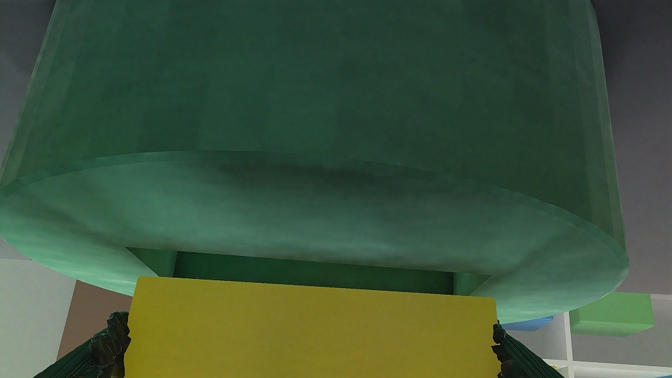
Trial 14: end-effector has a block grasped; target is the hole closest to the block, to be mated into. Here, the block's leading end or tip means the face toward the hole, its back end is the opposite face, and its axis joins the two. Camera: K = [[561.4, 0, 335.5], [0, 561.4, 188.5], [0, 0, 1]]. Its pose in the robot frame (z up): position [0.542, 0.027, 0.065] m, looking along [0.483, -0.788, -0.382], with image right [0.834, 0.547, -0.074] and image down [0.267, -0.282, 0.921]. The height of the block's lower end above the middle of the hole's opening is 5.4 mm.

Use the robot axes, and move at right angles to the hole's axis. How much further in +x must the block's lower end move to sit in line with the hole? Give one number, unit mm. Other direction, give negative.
-2
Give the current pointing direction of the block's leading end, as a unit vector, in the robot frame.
[0.06, -0.14, -0.99]
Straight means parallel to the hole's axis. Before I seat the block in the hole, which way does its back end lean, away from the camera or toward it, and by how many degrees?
Toward the camera, by 9 degrees.
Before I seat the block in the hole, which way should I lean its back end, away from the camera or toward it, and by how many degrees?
Away from the camera, by 9 degrees.
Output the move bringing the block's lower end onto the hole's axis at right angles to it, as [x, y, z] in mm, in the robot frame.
[-1.8, -0.1, 0.0]
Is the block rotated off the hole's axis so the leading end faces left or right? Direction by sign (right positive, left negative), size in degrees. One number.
-1
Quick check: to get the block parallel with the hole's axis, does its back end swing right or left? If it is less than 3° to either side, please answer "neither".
neither
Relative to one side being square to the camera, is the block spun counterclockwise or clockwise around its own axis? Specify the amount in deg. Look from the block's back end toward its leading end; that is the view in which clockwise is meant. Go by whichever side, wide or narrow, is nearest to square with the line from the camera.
0°
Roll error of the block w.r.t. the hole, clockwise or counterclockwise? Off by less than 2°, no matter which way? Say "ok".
ok
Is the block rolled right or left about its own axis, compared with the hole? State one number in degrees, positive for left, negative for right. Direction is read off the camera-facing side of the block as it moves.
-1
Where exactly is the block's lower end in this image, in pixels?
[316, 312]
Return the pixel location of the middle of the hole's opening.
[310, 281]
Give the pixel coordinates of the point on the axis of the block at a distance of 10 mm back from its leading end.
[312, 367]
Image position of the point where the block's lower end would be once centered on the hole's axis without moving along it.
[307, 310]
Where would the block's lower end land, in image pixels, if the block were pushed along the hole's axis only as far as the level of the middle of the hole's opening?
[318, 283]
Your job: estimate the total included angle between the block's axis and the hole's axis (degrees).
9
